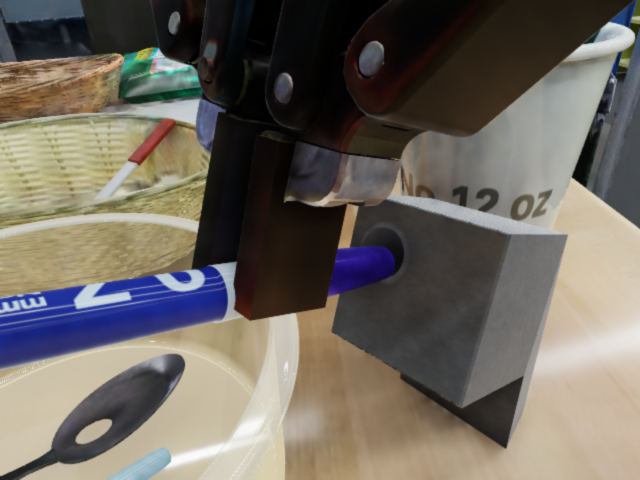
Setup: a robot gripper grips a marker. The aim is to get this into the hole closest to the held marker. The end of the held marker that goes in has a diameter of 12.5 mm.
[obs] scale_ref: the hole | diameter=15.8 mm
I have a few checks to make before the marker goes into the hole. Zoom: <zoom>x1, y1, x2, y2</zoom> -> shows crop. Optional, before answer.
<zoom>330, 200, 460, 330</zoom>
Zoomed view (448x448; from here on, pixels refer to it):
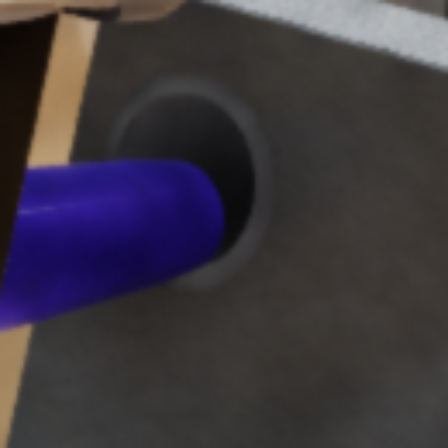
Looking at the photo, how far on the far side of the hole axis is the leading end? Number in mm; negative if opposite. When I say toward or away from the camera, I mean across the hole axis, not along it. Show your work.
Leading end at (178, 216), hole at (181, 181)
Gap along the axis ≈ 7.1 mm
Pushed straight in, it lands at (228, 213)
Its miss has a component of 45.6 px nearer to the camera
Scale that way ≈ 9.23 px/mm
Offset = 45.6 / 9.23 = 4.9 mm
Answer: -4.9
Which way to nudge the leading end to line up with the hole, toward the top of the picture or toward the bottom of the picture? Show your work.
Leading end at (178, 216), hole at (181, 181)
Gap along the axis ≈ 7.1 mm
Pushed straight in, it lands at (228, 213)
Its miss has a component of 34.1 px toward the bottom of the picture
Scale that way ≈ 11.36 px/mm
Offset = 34.1 / 11.36 = 3.0 mm
Answer: up
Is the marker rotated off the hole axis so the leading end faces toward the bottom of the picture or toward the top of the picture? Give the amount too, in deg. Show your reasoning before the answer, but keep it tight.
Leading end at (178, 216)
10 mm back along its center line: (100, 230)
If it were straight, that would be at (101, 221)
The difference has a component of 9.3 px toward the bottom of the picture
At about 12.57 px/mm, that's 9.3 / 12.57 = 0.7 mm
Its rear end leans asin(0.7 / 10) = 4° that way, so its leading end points toward the top of the picture
Answer: up, 4°
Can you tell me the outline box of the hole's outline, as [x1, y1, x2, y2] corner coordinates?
[112, 93, 254, 269]
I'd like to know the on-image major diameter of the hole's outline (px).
177 px
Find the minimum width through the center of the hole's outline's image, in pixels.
141 px
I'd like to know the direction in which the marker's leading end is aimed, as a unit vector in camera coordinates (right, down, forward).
[0.72, -0.08, 0.69]
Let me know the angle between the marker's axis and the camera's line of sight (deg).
39°
